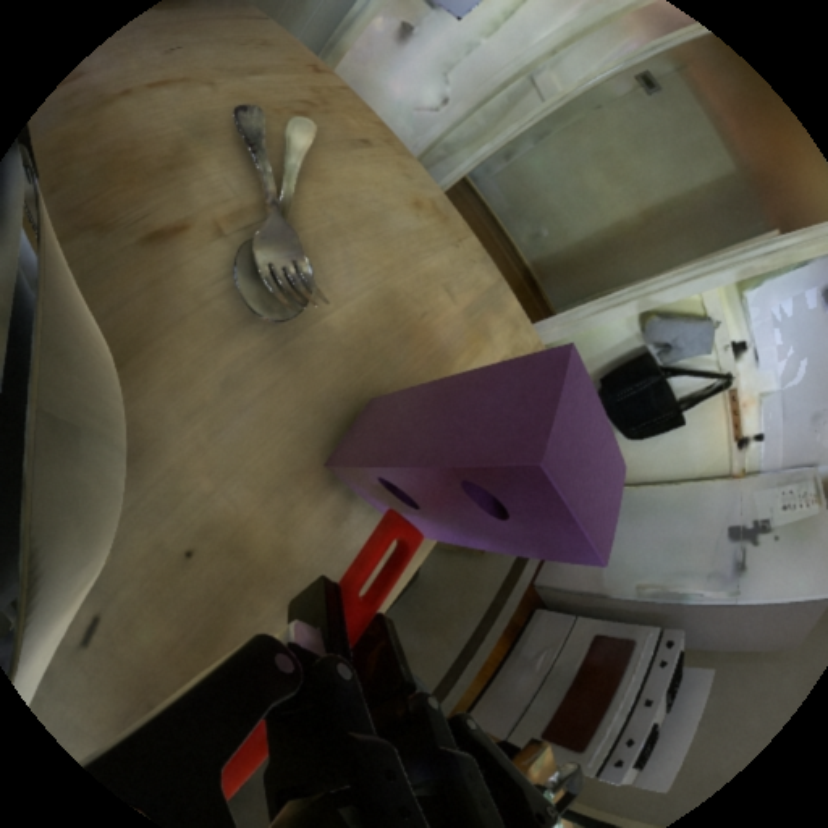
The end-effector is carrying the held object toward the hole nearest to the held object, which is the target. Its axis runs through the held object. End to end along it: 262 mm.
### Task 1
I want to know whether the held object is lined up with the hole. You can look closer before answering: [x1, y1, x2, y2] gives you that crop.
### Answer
[260, 450, 480, 670]
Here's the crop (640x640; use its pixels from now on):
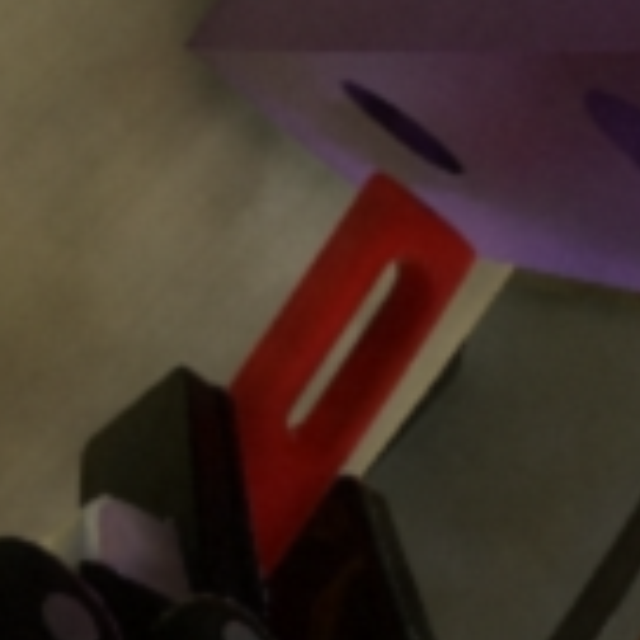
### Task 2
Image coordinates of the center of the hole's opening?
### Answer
(406, 130)
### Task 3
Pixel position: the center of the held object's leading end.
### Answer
(433, 210)
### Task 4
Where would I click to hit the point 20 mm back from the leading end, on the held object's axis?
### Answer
(354, 330)
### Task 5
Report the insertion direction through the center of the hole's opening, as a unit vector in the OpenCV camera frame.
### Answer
[0.45, -0.74, 0.50]
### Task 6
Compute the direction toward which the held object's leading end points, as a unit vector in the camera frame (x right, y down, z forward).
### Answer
[0.52, -0.70, 0.49]
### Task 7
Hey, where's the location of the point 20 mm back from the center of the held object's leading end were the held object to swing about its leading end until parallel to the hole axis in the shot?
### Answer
(363, 336)
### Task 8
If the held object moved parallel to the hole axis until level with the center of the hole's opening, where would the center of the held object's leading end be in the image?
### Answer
(455, 170)
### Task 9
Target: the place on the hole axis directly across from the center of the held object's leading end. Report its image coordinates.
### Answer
(382, 172)
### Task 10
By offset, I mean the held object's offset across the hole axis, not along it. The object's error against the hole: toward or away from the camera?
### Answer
Away
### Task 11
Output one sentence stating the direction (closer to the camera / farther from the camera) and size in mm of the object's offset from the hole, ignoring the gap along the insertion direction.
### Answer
The object is 5.2 mm farther from the camera.
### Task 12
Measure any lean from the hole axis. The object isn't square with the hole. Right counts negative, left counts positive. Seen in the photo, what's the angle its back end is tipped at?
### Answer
4°
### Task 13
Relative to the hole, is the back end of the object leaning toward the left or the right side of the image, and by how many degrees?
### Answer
Toward the left side, 4 degrees
